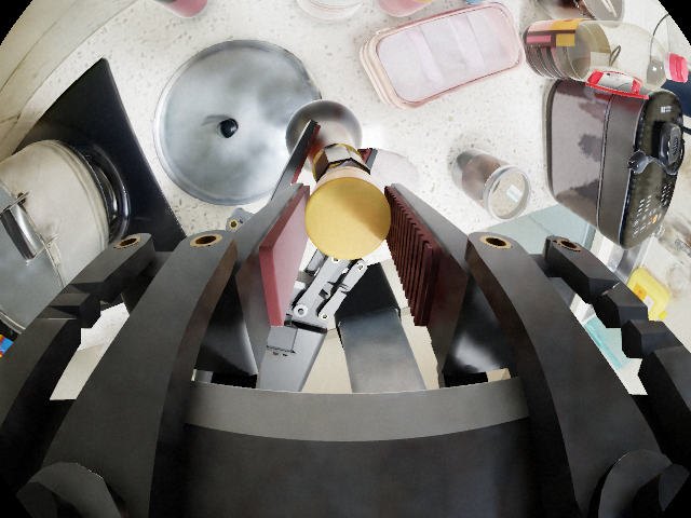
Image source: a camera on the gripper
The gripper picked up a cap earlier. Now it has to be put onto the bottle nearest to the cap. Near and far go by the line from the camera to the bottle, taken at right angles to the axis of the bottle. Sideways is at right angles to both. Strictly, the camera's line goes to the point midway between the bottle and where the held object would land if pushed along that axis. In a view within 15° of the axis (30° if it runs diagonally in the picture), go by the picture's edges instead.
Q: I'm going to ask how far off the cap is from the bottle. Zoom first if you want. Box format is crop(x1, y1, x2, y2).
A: crop(270, 120, 420, 270)
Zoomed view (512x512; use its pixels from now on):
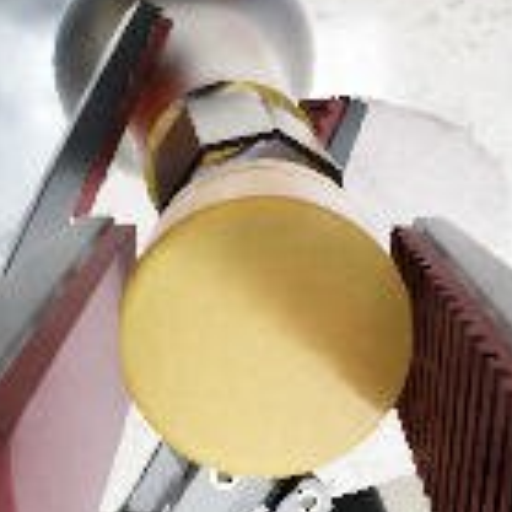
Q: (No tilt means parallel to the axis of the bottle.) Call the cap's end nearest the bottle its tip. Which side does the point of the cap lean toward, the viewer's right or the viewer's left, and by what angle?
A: The viewer's right, 5°
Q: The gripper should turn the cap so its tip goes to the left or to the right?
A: So the tip goes to the left.
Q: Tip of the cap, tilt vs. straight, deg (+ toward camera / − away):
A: -10°
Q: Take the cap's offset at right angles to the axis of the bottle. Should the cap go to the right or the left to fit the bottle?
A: It should go to the right.
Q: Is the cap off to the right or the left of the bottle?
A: It's off to the left.
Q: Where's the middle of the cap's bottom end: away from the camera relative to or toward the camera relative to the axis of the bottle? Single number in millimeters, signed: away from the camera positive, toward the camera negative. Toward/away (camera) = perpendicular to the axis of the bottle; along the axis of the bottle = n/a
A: 6
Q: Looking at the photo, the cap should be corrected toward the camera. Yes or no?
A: Yes
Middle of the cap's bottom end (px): x=262, y=273
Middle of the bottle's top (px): x=257, y=221
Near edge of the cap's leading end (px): x=217, y=167
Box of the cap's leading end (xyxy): [147, 159, 377, 380]
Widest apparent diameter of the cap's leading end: 232 px
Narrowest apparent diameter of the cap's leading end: 221 px
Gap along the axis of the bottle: 5 mm
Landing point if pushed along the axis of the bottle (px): x=257, y=260
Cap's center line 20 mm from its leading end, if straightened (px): x=287, y=333
